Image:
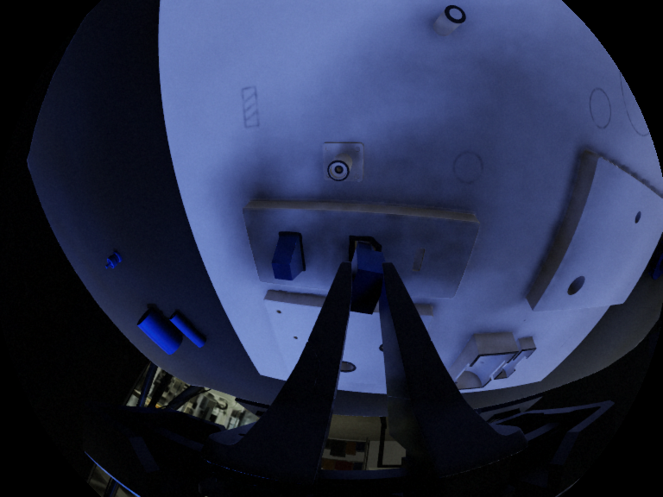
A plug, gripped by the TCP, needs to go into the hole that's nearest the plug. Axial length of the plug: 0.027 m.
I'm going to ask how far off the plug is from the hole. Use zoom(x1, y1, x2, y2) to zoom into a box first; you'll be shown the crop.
zoom(310, 220, 420, 330)
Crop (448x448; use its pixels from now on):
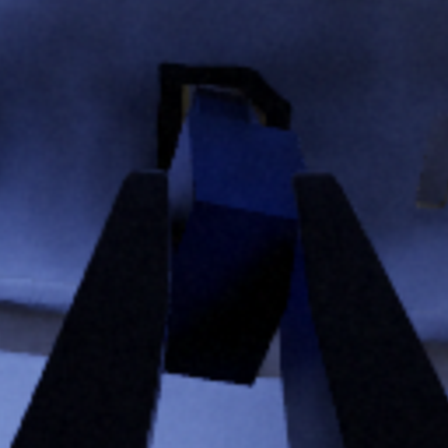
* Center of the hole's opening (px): (218, 152)
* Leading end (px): (210, 154)
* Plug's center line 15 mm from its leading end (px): (218, 229)
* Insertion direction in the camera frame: [0.17, -0.56, 0.81]
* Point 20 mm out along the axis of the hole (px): (207, 265)
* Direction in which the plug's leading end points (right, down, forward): [0.05, -0.49, 0.87]
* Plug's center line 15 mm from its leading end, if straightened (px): (201, 238)
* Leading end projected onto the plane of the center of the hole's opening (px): (211, 141)

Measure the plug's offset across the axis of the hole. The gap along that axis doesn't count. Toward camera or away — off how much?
2 mm toward the camera.

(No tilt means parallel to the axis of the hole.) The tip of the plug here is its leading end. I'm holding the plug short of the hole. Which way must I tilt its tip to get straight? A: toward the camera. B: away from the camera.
A

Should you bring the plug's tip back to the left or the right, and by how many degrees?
The right, 6°

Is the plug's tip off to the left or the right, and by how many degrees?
The left, 6°
